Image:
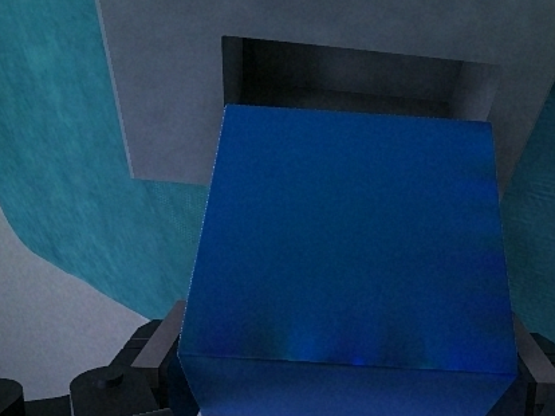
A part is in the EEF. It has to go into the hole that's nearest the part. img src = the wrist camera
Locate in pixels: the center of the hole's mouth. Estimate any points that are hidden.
[354, 118]
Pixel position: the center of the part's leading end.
[353, 162]
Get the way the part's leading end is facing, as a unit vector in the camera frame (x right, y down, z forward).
[0.04, -0.83, 0.55]
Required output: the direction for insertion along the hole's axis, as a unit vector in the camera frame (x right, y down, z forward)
[0.04, -0.77, 0.64]
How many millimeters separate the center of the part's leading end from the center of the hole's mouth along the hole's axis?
10.0 mm
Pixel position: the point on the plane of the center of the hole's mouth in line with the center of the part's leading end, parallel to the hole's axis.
[354, 136]
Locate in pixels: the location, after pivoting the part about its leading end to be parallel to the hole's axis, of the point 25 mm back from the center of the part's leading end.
[351, 237]
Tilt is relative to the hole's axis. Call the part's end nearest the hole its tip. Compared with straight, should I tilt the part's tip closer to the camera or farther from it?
Farther from the camera.
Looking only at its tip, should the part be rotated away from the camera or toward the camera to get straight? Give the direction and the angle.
Away from the camera, 6°
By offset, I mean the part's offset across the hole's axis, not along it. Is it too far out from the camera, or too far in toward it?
Too far out from the camera, 6.1 mm.
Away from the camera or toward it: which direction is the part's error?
Away from the camera.
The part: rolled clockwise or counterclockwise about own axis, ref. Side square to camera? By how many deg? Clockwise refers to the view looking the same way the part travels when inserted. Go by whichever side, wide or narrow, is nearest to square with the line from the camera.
4° clockwise
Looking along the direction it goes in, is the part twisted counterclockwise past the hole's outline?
Yes.
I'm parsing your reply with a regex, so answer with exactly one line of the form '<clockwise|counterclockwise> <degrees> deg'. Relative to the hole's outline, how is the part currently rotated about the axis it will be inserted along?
counterclockwise 2 deg
